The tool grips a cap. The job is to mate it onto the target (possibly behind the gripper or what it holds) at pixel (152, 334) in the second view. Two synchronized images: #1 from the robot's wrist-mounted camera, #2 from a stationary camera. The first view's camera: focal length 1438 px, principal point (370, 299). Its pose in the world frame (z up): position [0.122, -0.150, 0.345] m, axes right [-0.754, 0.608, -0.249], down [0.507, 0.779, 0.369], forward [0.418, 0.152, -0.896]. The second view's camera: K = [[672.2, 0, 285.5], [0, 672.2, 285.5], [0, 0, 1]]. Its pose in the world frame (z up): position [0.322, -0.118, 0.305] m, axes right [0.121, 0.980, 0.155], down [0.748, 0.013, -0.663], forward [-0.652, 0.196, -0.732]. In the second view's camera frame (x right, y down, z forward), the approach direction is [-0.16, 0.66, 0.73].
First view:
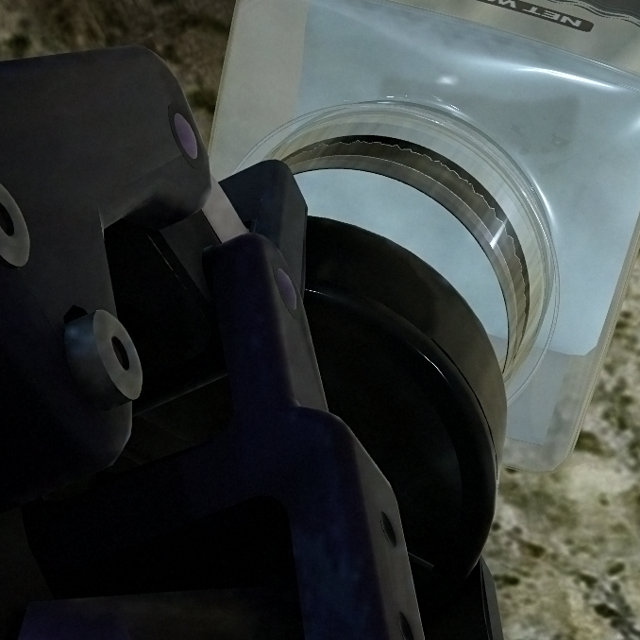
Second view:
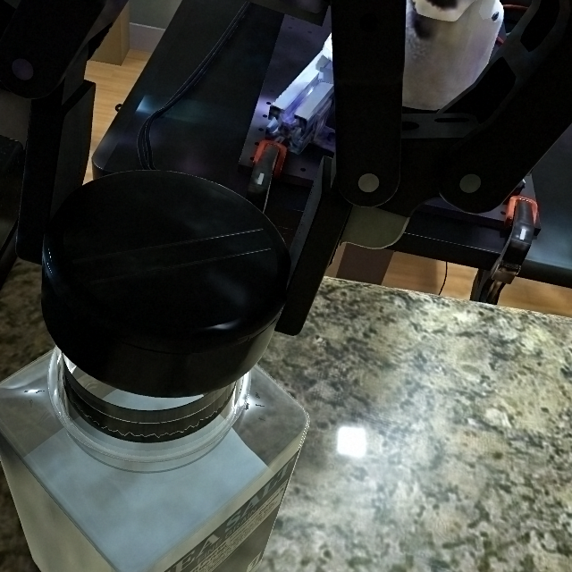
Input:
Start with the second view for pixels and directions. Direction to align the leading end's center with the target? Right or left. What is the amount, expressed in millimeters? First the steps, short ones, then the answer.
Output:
Leading end at (162, 303), target at (152, 334)
Gap along the axis ≈ 17.5 mm
Pushed straight on, it lands at (160, 346)
Its miss has a component of 8.2 px right
Scale that way ≈ 3.9 px/mm
Offset = 8.2 / 3.9 = 2.1 mm
So: left, 2.1 mm
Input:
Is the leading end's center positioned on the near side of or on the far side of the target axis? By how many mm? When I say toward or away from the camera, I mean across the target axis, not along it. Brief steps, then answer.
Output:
The second view: leading end at (162, 303), target at (152, 334)
The first view: leading end at (302, 399), target at (349, 322)
Let g be the gap along the axis, d the offset away from the second view's camera, and s the offset to the right in the second view
s ≈ 2.1 mm
In the second view it looks 7.5 mm out along the axis: 0.61 g + 0.79 d - 0.01 s = 7.5
In the first view it looks 12.0 mm out along the axis: 0.46 g - 0.83 d + 0.31 s = 12.0
Solving: g = 17.5 mm, d = -4.0 mm
So: near side, 4.0 mm
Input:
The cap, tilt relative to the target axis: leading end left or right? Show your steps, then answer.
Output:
Leading end at (162, 303)
10 mm back along its center line: (168, 274)
If it were straight, that would be at (163, 275)
The difference has a component of 5.5 px right
At about 4.43 px/mm, that's 5.5 / 4.43 = 1.2 mm
Its back end leans asin(1.2 / 10) = 7° that way, so its leading end points left
So: left
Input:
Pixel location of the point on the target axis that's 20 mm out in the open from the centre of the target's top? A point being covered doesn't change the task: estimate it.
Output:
(153, 283)
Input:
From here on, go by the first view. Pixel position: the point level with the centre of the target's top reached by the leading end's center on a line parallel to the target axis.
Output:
(337, 347)
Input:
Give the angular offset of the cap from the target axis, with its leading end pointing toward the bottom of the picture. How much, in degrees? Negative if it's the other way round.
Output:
-5
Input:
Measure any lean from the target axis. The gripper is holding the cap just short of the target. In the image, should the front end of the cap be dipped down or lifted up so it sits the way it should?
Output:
down
